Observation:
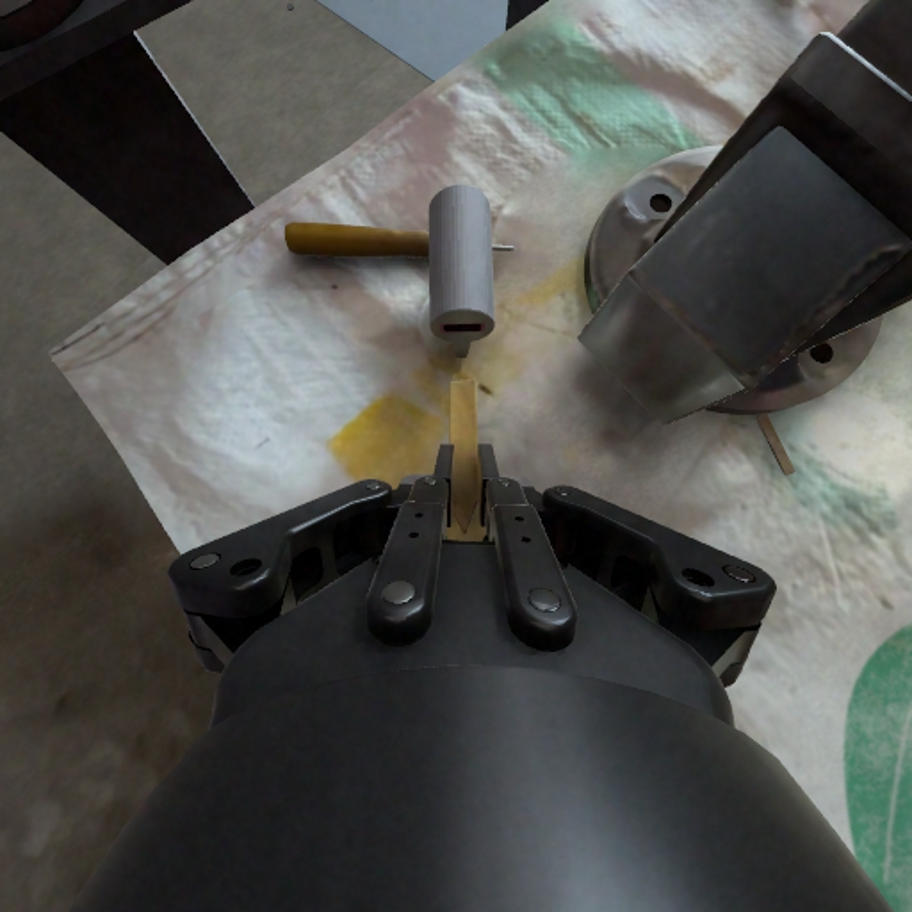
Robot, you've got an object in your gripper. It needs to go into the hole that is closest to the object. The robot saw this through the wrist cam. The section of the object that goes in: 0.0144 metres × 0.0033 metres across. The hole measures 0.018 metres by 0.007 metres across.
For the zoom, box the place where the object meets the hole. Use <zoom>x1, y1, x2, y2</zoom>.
<zoom>370, 270, 570, 470</zoom>
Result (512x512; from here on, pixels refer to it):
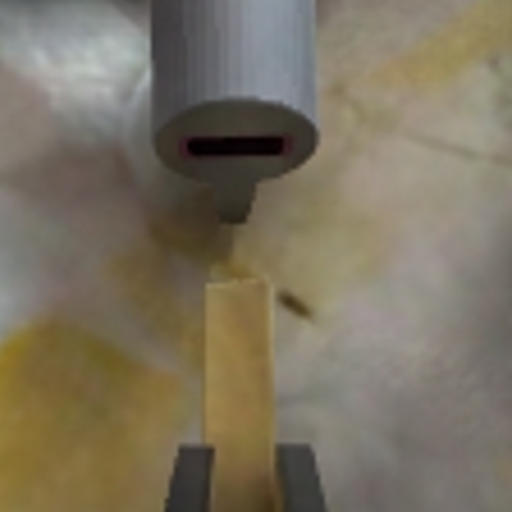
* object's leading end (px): (237, 282)
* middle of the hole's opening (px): (235, 146)
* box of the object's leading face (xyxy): [201, 275, 272, 289]
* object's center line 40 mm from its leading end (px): (239, 485)
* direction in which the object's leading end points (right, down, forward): [-0.01, -0.99, 0.15]
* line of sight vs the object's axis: 69°
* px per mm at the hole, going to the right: 5.3
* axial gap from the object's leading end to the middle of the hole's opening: 23.0 mm
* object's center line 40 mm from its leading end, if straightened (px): (242, 486)
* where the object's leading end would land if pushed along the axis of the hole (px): (234, 171)
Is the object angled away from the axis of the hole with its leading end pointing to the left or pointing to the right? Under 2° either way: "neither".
neither
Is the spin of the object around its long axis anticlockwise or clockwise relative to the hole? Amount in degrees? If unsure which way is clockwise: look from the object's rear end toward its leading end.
Can't tell exactly from this view: probably between 6° anticlockwise and 34° anticlockwise. A closer look or another angle would help.
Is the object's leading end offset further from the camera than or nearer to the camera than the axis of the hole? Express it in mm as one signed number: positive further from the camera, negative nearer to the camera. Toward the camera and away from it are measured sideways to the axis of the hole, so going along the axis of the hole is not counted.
9.4
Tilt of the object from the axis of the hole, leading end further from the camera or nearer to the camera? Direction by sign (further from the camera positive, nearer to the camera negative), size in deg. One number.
1
